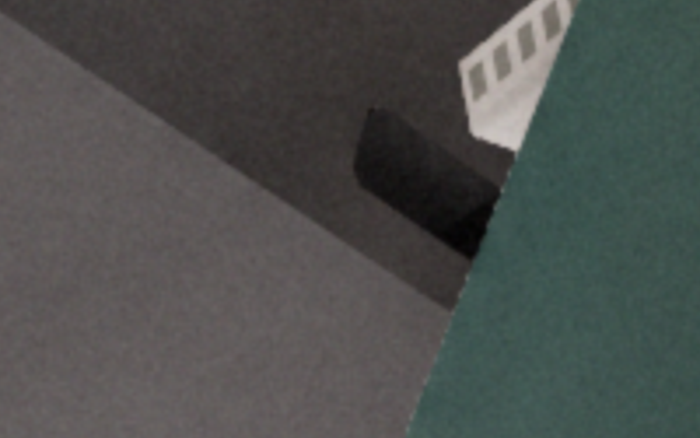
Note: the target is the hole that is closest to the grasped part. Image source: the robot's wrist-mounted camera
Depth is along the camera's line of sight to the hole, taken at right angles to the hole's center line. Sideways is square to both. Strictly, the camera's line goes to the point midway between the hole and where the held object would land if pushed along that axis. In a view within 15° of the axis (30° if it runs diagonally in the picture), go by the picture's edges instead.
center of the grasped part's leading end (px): [526, 126]
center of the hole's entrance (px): [433, 187]
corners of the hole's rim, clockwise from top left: [370, 97], [512, 197], [495, 278], [348, 178]
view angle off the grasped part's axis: 56 deg
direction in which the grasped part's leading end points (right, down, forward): [-0.65, 0.55, 0.52]
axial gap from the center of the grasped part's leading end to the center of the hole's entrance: 12.6 mm
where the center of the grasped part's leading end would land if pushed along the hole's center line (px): [388, 220]
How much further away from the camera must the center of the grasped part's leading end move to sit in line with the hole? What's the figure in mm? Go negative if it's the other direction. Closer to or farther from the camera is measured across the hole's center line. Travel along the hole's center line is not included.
5.0
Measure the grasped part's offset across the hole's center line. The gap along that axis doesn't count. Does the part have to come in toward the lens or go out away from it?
out
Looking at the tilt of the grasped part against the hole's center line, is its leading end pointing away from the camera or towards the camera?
towards
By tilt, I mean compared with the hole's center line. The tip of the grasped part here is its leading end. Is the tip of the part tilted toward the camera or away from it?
toward
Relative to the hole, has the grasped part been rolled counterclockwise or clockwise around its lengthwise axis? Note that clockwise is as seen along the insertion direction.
counterclockwise
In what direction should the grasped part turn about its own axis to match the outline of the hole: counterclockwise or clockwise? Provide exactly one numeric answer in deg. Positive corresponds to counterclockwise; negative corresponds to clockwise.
-19
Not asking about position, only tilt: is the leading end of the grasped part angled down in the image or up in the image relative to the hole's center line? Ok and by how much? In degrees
down, 3 deg
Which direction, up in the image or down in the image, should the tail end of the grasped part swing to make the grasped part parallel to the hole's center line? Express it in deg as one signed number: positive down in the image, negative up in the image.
3
